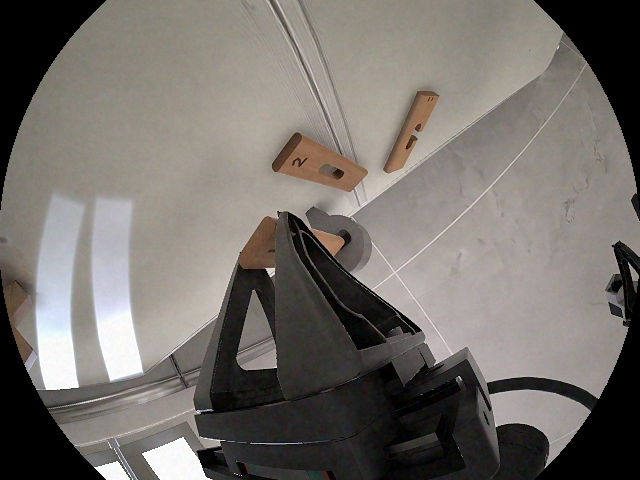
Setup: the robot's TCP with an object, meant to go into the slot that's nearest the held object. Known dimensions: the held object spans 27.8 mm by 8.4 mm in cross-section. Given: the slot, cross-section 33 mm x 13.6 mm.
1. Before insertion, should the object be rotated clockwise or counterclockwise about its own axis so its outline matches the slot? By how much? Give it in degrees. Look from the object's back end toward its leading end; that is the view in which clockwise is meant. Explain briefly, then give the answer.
Across its leading end, its midline runs from (321, 263) to (342, 238)
Matched to the slot, that would run from (319, 261) to (344, 240)
So it's rolled about 11° counterclockwise
=> 11 deg clockwise
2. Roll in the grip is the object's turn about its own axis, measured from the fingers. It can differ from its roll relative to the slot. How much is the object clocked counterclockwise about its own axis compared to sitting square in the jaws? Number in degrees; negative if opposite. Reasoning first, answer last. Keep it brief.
Across its leading end, its midline runs from (321, 263) to (342, 238)
Square in the fingers, that would run from (319, 261) to (344, 240)
So it's rolled about 13° counterclockwise
=> +13
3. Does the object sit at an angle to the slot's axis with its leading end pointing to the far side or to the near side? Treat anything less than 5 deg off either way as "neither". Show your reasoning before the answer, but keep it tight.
If it were straight, the object would be seen about 23° from end-on
It's seen about 22° from end-on
Its back end leans 23 - 22 = 1° to the near side, so its leading end points to the far side
=> neither
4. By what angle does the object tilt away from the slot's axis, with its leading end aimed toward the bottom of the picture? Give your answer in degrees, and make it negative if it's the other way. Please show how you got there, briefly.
Leading end at (331, 251)
50 mm back along its center line: (301, 248)
If it were straight, that would be at (300, 246)
The difference has a component of 1.0 px toward the bottom of the picture
At about 1.63 px/mm, that's 1.0 / 1.63 = 0.6 mm
Its back end leans asin(0.6 / 50) = 1° that way, so its leading end points toward the top of the picture
=> -1
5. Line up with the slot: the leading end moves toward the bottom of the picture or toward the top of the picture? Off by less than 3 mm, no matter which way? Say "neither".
up
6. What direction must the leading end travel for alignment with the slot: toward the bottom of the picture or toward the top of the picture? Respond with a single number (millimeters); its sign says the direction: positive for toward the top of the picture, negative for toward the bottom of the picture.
+5.2
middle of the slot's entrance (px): (334, 245)
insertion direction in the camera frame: [0.43, 0.10, 0.90]
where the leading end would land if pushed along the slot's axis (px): (335, 251)
